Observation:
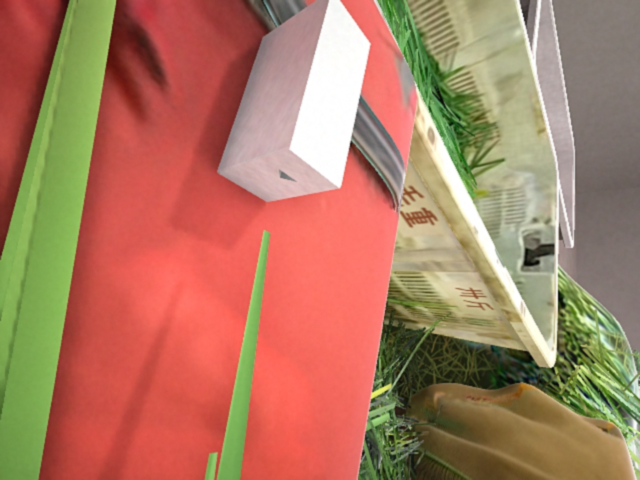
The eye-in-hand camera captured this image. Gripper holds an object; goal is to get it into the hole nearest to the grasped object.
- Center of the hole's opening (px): (284, 176)
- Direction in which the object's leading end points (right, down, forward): [0.09, -0.92, 0.38]
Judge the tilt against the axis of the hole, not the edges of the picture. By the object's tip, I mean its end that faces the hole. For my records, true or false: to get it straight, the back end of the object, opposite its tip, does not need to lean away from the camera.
False
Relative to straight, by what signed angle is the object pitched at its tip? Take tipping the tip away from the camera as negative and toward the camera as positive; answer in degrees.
-6.2°
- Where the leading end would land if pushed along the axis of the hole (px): (283, 169)
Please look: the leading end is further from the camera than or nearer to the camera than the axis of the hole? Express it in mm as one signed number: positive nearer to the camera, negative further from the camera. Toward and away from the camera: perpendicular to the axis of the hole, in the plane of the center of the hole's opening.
3.6
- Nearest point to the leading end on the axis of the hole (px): (268, 236)
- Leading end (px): (266, 231)
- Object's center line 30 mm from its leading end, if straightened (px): (228, 373)
